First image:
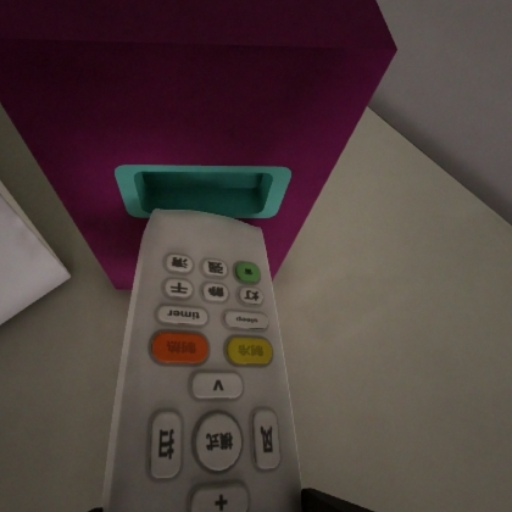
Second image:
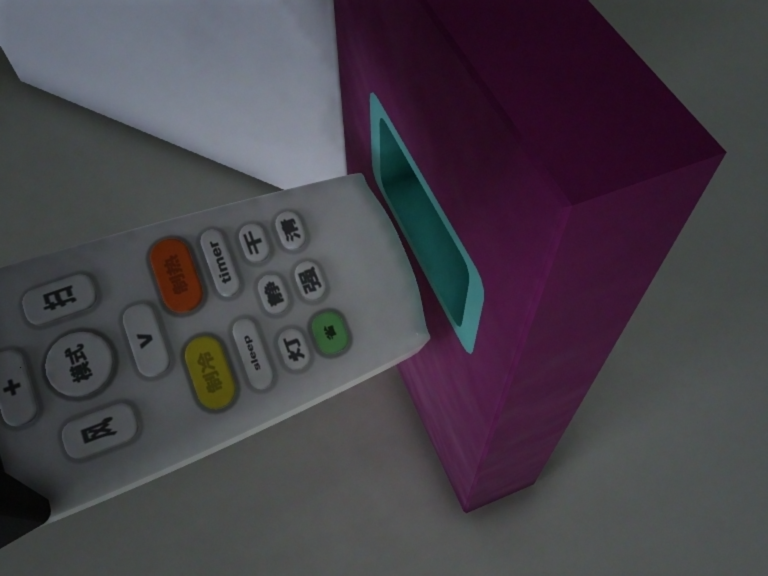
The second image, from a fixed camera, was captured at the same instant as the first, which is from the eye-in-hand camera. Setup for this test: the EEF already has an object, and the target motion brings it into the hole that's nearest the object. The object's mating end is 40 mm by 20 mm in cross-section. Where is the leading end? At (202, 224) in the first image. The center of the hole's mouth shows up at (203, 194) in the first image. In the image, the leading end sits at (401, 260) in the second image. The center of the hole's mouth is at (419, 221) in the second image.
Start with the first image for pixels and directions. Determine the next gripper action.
Turn the object 19° counterclockwise, as seen from its rear end. Shift the object 12.2 mm towards the camera. Then push it straight in.
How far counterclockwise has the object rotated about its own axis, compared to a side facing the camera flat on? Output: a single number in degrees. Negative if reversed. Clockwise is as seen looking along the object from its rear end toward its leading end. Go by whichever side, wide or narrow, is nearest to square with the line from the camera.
-20
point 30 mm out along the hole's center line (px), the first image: (204, 281)
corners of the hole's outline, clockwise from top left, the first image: (131, 171), (275, 172), (262, 214), (142, 213)
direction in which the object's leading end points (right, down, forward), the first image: [-0.02, -0.90, 0.43]
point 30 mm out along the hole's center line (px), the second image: (276, 268)
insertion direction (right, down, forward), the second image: [0.93, -0.33, 0.20]
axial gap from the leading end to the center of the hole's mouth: 3.7 mm
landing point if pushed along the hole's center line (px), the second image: (417, 255)
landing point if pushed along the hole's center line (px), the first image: (202, 215)
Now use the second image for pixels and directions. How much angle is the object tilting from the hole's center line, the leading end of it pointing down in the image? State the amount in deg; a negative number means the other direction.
-1
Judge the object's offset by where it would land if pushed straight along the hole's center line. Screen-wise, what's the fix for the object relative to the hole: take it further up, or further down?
Take it further up on the screen.
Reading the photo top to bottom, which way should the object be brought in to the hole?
Toward the top
